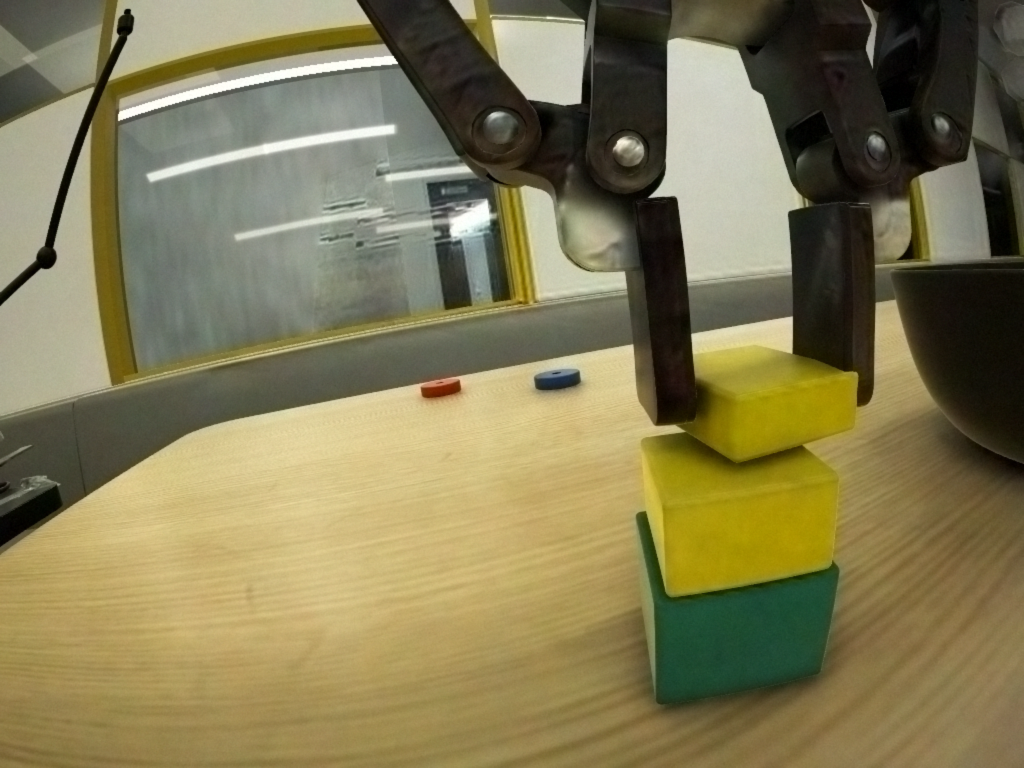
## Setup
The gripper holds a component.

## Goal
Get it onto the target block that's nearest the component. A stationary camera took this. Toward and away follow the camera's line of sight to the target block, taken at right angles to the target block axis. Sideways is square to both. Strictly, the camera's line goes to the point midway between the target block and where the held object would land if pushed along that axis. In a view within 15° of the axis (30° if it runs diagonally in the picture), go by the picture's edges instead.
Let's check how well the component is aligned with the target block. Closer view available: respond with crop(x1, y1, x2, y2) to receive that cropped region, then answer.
crop(500, 190, 930, 620)
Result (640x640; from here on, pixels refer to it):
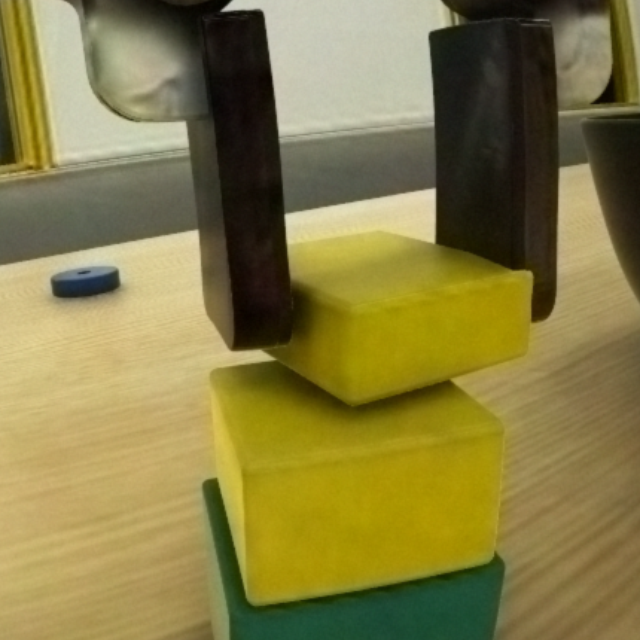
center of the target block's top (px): [339, 390]
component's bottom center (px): [369, 343]
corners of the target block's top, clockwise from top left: [206, 366], [402, 339], [511, 420], [241, 466]
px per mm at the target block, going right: 8.5
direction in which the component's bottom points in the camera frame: [0.12, 0.97, 0.23]
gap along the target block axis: 2 mm
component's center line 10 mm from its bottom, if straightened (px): [365, 267]
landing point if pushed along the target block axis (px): [370, 358]
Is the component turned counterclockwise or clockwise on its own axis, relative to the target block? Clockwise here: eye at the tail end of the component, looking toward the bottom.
counterclockwise
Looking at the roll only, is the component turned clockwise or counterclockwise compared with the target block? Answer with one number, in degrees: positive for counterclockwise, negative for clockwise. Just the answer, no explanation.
17
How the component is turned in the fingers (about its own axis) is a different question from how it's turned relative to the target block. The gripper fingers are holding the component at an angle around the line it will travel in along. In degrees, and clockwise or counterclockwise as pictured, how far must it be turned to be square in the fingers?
15 degrees, clockwise
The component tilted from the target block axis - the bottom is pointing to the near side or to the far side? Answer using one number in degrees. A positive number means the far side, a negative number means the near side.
3
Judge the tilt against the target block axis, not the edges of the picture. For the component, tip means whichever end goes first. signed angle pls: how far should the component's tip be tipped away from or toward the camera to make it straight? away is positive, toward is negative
-3°
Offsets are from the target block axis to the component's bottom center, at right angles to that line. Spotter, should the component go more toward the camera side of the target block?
Yes
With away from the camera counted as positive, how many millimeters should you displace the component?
-12 mm
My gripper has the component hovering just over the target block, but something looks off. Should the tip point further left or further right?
Further right.
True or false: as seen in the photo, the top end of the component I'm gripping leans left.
False
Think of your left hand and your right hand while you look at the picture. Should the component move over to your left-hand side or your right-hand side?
It should move over to the left-hand side.
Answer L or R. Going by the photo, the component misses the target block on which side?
R
